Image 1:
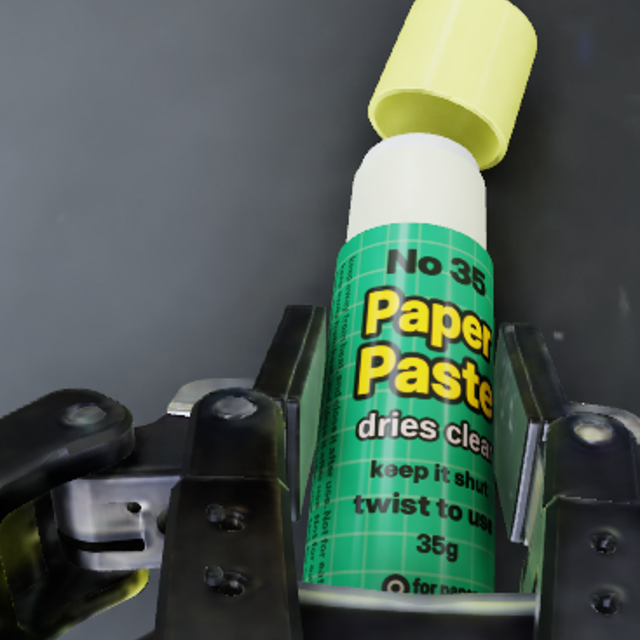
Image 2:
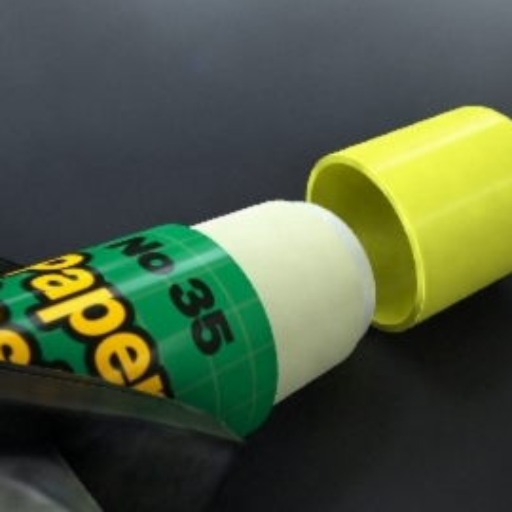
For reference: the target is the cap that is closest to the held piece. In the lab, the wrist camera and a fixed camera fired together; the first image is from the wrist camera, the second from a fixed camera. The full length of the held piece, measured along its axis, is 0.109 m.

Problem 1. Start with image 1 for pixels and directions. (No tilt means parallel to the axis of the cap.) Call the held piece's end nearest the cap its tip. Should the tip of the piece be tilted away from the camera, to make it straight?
No

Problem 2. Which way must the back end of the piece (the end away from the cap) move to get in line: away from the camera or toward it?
Away from the camera

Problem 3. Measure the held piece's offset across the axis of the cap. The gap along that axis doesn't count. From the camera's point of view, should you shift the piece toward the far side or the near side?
The near side

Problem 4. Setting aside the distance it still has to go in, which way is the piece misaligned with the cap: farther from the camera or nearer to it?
Farther

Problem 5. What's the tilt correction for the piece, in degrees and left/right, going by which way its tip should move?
12.7° right

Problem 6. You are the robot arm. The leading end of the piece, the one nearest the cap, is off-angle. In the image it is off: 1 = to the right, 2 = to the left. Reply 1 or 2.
2
